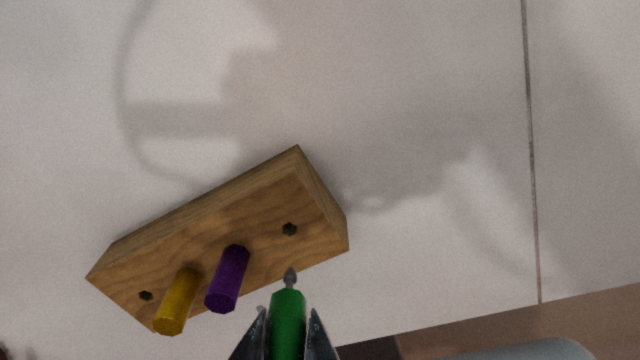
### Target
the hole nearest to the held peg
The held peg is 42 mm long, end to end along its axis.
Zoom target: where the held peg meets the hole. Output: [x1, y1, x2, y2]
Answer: [220, 180, 400, 360]
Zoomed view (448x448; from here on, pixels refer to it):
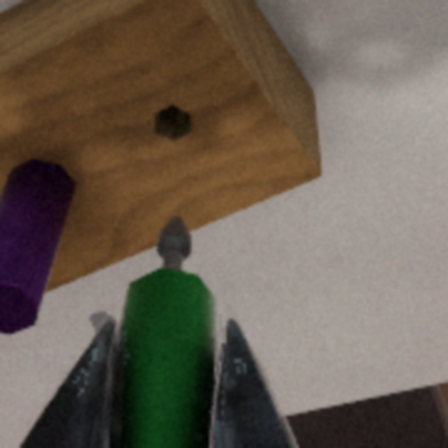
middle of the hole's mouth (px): x=172, y=123
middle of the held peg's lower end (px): x=176, y=219
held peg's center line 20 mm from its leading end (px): x=167, y=327
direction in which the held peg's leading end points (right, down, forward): [-0.02, -0.42, 0.91]
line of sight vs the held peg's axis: 39°
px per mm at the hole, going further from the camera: 4.9
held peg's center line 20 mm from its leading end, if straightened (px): x=163, y=338
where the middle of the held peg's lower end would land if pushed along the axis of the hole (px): x=186, y=126
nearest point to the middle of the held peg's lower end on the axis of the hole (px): x=160, y=216

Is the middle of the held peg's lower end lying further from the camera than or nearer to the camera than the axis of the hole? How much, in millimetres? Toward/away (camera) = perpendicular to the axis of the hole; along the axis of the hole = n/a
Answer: further, 0.3 mm

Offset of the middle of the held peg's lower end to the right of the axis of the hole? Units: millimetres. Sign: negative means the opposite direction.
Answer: +2.3

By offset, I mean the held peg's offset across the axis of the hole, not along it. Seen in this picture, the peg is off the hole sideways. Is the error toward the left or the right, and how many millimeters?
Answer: Toward the right, 2.3 mm

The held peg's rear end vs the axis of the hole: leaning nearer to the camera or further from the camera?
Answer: nearer

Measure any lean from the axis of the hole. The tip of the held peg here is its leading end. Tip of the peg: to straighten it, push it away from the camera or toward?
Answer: Toward
